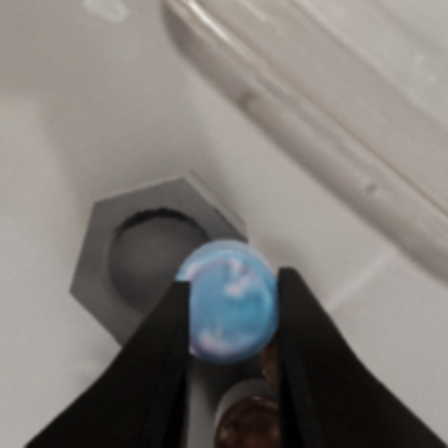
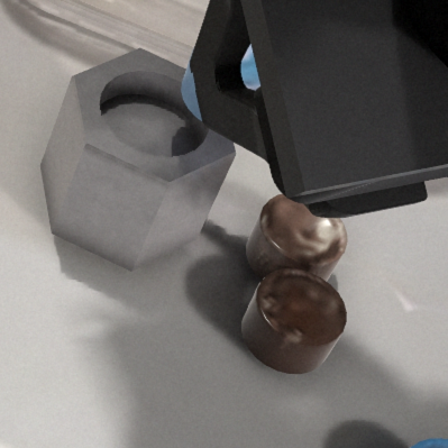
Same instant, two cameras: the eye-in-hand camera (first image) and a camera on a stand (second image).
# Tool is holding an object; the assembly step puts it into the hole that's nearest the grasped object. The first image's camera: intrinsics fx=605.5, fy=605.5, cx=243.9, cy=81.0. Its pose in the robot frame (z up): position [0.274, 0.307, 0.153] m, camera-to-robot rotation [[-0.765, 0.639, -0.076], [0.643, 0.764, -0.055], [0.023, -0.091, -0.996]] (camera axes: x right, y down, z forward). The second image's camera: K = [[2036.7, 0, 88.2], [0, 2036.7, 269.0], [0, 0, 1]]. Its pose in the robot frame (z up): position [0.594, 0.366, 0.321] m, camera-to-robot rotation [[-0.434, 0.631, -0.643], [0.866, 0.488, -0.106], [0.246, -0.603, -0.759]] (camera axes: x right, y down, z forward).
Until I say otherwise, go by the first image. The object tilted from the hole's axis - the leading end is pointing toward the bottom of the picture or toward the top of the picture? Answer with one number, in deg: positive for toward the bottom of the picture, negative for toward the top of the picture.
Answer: 0
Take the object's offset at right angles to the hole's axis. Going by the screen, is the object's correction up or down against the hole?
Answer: The correction is up on the screen.
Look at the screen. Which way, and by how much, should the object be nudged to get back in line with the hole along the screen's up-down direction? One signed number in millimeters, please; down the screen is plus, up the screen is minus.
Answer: -3.2 mm
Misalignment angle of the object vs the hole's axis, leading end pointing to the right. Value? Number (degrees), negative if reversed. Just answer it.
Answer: 1
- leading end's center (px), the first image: (226, 289)
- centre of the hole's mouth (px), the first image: (158, 267)
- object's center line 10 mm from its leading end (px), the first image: (224, 303)
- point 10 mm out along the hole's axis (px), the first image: (152, 279)
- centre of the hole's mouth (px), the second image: (154, 113)
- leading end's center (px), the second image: (225, 99)
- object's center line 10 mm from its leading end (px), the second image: (239, 66)
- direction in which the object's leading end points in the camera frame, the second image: [-0.23, 0.61, 0.76]
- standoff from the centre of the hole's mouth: 5.0 mm
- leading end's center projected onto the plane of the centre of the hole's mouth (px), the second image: (218, 115)
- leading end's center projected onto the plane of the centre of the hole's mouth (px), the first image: (226, 283)
